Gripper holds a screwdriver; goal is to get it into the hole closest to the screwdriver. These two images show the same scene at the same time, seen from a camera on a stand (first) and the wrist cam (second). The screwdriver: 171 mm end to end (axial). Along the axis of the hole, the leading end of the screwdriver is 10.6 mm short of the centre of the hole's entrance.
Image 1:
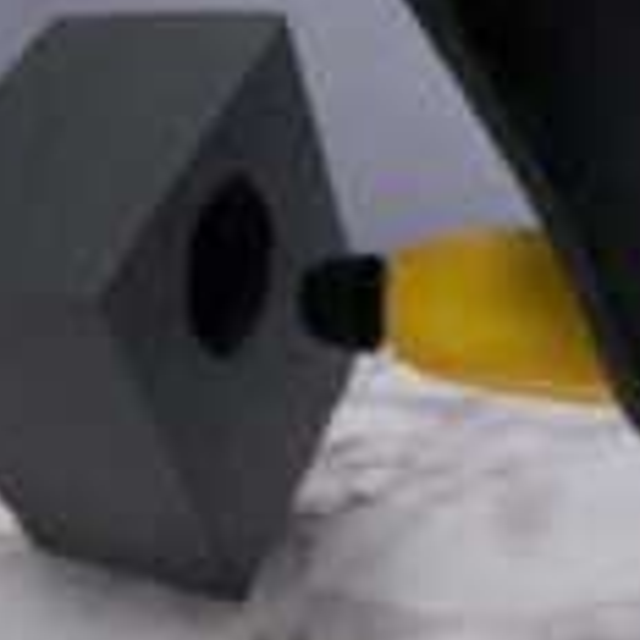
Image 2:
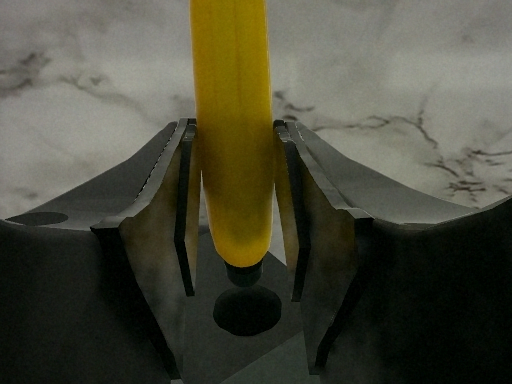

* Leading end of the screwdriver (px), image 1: (308, 301)
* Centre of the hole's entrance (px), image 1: (232, 268)
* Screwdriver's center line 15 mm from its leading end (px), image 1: (422, 306)
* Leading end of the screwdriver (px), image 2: (244, 278)
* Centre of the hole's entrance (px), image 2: (247, 308)
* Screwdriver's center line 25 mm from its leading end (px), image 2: (241, 222)
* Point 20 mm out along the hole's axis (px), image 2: (244, 263)
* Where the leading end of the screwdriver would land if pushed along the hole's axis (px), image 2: (246, 301)
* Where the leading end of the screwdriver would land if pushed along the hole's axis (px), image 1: (233, 292)
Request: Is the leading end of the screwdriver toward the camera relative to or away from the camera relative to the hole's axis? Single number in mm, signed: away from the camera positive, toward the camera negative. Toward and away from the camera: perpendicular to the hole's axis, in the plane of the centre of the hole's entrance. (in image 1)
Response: 1
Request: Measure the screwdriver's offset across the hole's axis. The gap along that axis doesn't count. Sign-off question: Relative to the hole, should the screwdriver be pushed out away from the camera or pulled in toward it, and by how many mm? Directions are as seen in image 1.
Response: In toward the camera, 1 mm
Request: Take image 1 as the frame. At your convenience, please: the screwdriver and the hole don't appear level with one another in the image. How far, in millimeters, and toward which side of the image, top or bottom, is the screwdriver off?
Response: Toward the bottom, 3 mm
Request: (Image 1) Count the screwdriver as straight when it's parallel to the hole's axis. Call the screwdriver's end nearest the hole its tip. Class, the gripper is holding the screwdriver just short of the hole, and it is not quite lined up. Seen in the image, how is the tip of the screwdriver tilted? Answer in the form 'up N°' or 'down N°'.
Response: down 5°
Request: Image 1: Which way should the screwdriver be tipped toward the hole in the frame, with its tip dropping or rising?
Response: rising
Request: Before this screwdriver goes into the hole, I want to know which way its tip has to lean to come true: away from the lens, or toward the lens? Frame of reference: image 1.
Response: Toward the lens
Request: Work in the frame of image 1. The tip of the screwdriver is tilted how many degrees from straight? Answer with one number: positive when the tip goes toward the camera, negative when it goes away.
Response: -2°
